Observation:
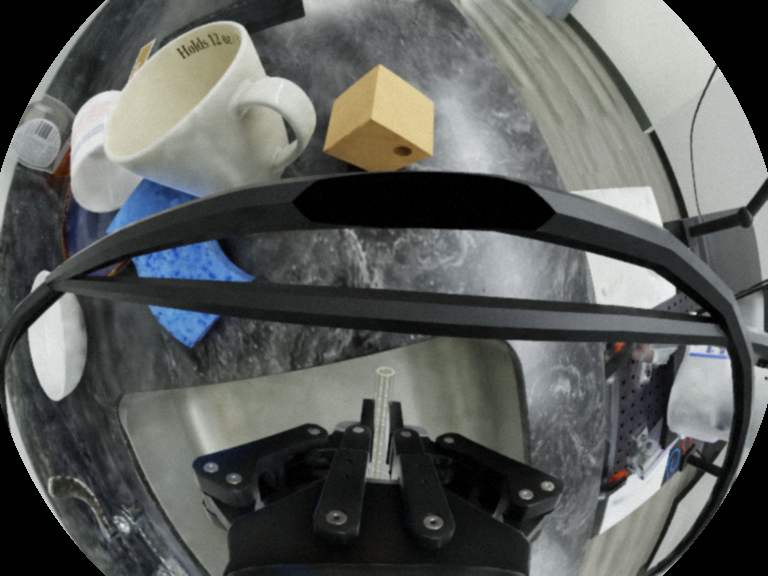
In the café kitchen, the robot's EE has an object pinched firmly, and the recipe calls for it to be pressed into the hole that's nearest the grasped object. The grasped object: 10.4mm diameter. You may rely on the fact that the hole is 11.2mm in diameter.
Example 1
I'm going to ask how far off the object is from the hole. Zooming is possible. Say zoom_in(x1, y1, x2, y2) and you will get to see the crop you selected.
zoom_in(170, 90, 550, 470)
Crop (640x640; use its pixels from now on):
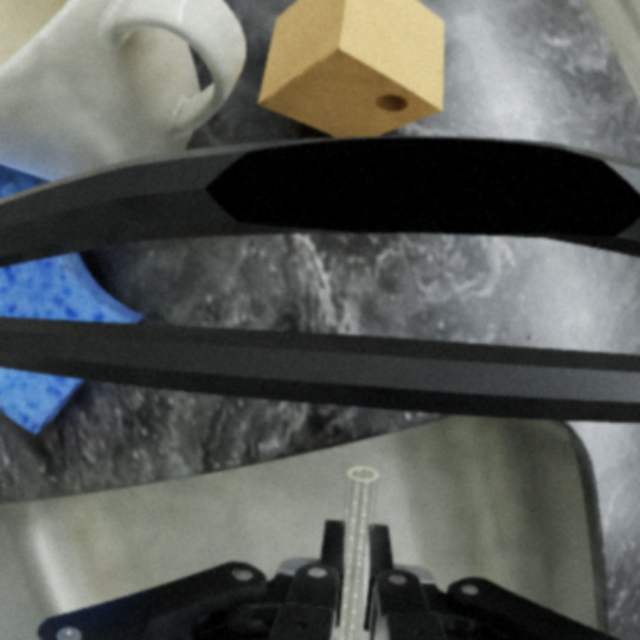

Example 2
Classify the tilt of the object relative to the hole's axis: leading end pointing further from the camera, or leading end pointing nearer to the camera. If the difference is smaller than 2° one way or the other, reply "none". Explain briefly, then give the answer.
If it were straight, the object would be seen about 104° from end-on
It's seen about 118° from end-on
Its tail end leans 118 - 104 = 14° further from the camera, so its leading end points nearer to the camera
Final answer: Nearer

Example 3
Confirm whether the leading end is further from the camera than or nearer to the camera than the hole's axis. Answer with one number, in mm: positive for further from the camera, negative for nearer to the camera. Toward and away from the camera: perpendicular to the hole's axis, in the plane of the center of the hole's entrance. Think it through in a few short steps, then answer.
Leading end at (362, 473), hole at (391, 103)
Gap along the axis ≈ 124.8 mm
Pushed straight in, it lands at (392, 109)
Its miss has a component of 6.1 px further from the camera
Scale that way ≈ 1.44 px/mm
Offset = 6.1 / 1.44 = 4.2 mm
Final answer: +4.2

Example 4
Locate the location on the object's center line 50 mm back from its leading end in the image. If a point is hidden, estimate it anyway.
(351, 588)

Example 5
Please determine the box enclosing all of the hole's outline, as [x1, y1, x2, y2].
[375, 94, 407, 111]

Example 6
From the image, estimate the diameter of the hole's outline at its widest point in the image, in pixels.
32 px

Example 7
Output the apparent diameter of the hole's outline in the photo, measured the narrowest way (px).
17 px
